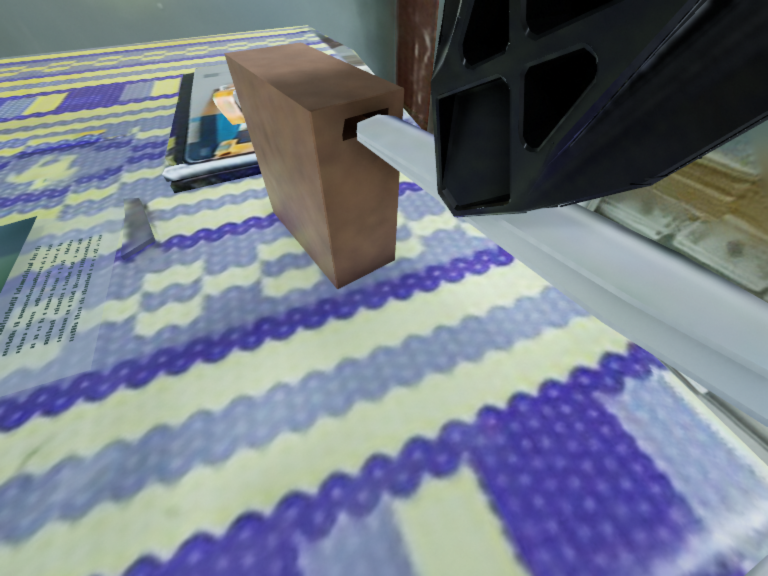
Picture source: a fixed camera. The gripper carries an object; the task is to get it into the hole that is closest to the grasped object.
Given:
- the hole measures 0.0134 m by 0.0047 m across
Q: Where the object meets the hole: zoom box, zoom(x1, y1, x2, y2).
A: zoom(300, 70, 430, 200)
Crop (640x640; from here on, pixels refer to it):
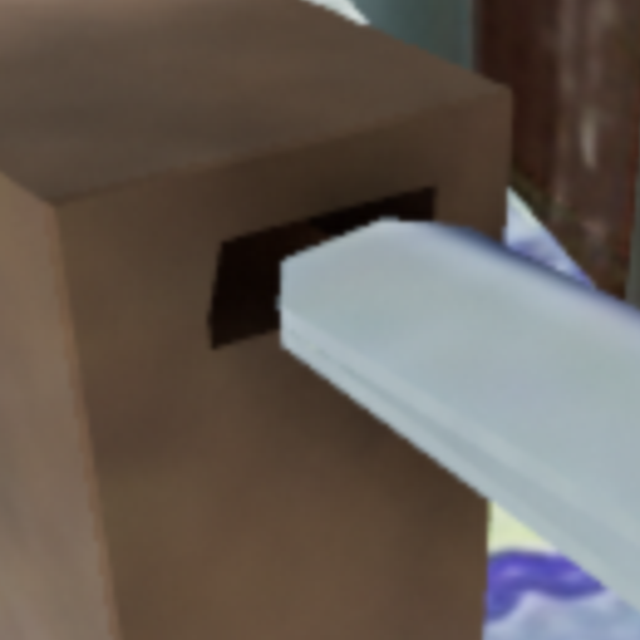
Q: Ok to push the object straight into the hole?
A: Not yet. Twist the object 6° clockwise, as seen from its tail end. Then slide it straight in.
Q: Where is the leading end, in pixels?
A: (333, 259)
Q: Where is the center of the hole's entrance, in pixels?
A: (324, 266)
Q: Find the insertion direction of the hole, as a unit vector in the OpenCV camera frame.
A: [-0.59, -0.62, 0.52]
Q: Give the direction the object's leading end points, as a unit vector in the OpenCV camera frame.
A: [-0.59, -0.62, 0.52]
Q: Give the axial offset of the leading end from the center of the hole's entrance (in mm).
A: 0.2
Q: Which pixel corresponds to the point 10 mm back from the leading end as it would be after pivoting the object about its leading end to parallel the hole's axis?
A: (458, 334)
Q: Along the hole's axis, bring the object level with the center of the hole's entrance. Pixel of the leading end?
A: (331, 257)
